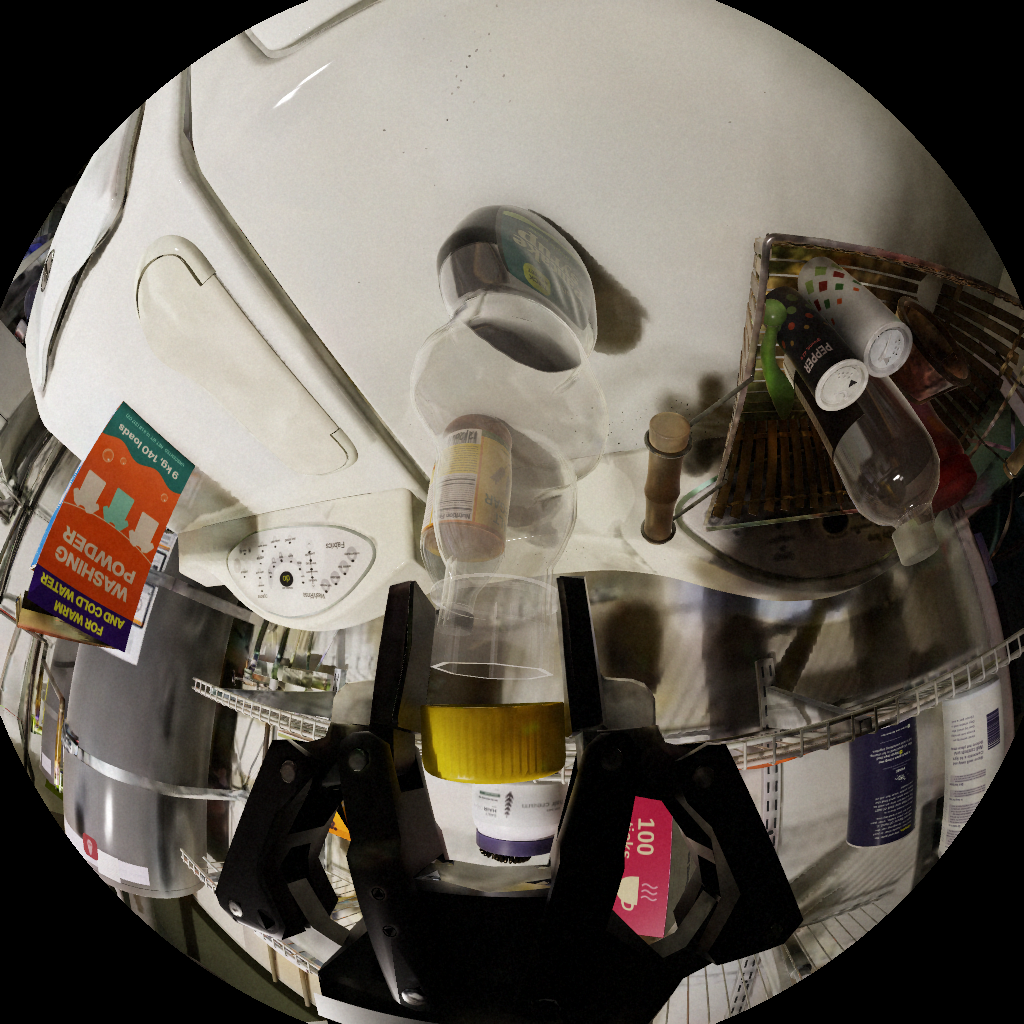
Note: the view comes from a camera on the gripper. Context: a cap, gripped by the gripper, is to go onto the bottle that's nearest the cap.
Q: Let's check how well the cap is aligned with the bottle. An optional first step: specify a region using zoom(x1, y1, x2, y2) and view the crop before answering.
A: zoom(350, 590, 560, 800)
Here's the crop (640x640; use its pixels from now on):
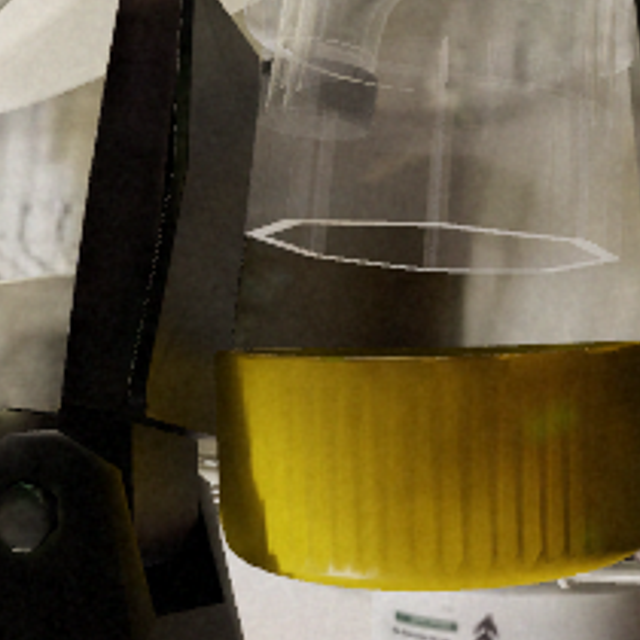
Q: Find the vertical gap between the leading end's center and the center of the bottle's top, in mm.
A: 7.7 mm
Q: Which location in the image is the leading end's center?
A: (433, 351)
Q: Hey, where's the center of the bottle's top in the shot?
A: (432, 251)
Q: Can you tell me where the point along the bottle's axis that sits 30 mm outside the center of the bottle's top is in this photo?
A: (409, 625)
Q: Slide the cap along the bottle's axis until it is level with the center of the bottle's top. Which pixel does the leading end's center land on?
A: (439, 259)
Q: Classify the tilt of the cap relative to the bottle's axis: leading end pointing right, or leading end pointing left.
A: Left
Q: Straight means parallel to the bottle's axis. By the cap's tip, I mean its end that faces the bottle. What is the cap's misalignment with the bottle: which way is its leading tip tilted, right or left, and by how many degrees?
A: Left, 5.2 degrees
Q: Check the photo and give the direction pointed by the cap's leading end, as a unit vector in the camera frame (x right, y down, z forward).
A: [-0.04, -0.88, 0.46]
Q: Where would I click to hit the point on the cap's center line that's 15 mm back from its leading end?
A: (439, 528)
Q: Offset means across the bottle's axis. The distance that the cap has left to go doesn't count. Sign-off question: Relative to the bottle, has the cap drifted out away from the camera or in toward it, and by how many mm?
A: Out away from the camera, 4.8 mm
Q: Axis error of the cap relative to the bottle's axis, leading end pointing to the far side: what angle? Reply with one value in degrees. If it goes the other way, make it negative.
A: -3.4
